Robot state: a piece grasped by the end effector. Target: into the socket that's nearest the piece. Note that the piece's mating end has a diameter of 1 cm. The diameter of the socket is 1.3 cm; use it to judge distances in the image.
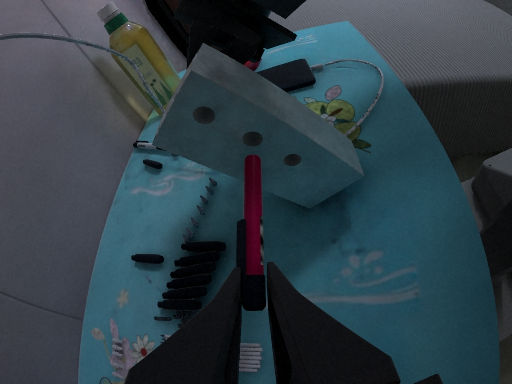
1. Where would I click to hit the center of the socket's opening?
[252, 139]
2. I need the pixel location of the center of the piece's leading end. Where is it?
[252, 159]
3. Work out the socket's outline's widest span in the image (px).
21
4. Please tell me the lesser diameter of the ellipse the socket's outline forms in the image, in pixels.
15
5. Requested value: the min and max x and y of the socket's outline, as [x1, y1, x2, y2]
[242, 131, 262, 146]
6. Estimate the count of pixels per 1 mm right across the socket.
1.6
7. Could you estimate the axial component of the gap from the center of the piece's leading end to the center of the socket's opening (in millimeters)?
13.0
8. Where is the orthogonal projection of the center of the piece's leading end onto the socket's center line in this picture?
[252, 154]
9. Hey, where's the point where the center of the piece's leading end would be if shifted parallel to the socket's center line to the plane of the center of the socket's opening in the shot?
[252, 143]
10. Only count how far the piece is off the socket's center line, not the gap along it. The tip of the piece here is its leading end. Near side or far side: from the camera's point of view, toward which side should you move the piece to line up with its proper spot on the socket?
Near side
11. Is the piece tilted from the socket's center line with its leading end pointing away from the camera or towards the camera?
towards
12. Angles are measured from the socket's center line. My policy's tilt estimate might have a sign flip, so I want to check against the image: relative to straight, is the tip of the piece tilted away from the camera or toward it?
The tip is tilted toward the camera.
